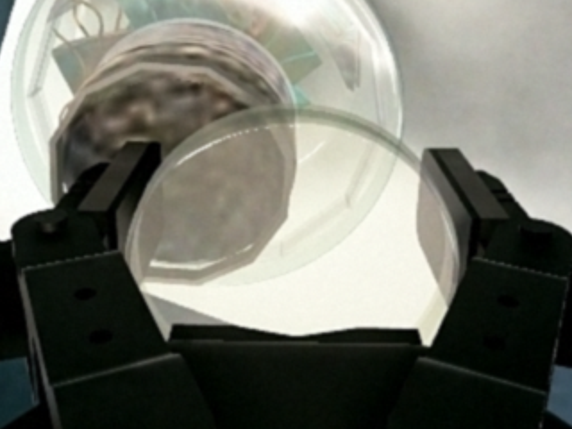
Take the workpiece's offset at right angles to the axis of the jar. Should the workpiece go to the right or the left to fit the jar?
It should go to the left.
